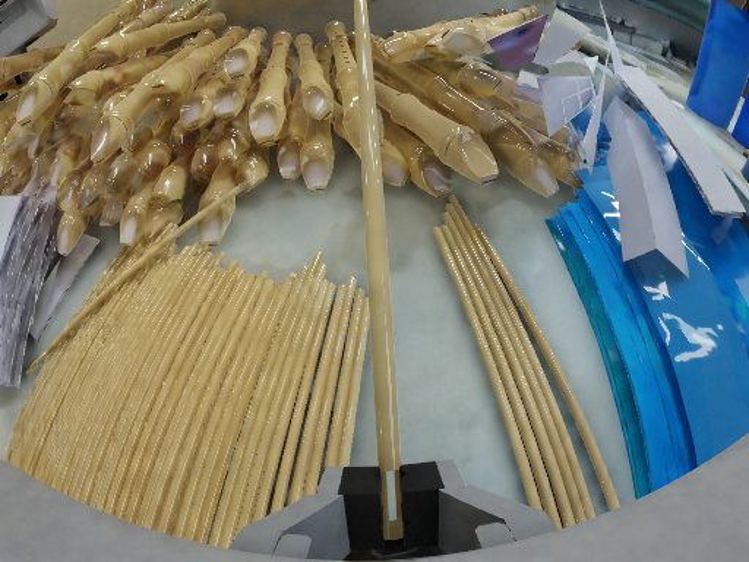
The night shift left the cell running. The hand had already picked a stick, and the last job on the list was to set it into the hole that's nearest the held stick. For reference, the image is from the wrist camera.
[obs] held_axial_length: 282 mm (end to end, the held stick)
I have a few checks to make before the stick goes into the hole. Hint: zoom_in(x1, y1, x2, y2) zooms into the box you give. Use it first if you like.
zoom_in(330, 402, 490, 562)
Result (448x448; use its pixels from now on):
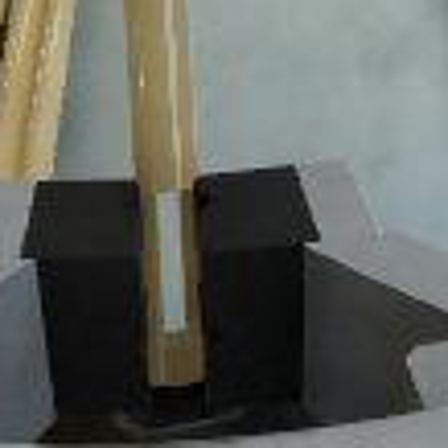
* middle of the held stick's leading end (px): (177, 377)
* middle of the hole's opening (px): (180, 397)
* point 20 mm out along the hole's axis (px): (154, 237)
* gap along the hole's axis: 4.1 mm
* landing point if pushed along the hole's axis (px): (182, 407)
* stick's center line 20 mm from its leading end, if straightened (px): (150, 208)
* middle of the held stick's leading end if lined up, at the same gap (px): (175, 367)

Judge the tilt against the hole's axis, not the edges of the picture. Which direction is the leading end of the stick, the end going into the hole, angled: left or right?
left

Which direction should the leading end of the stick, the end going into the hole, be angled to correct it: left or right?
right

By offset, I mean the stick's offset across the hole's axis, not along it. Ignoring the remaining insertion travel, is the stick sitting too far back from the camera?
No.

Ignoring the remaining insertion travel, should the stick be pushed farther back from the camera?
Yes.

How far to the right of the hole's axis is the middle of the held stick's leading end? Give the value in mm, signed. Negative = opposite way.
0.1
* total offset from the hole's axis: 1.9 mm
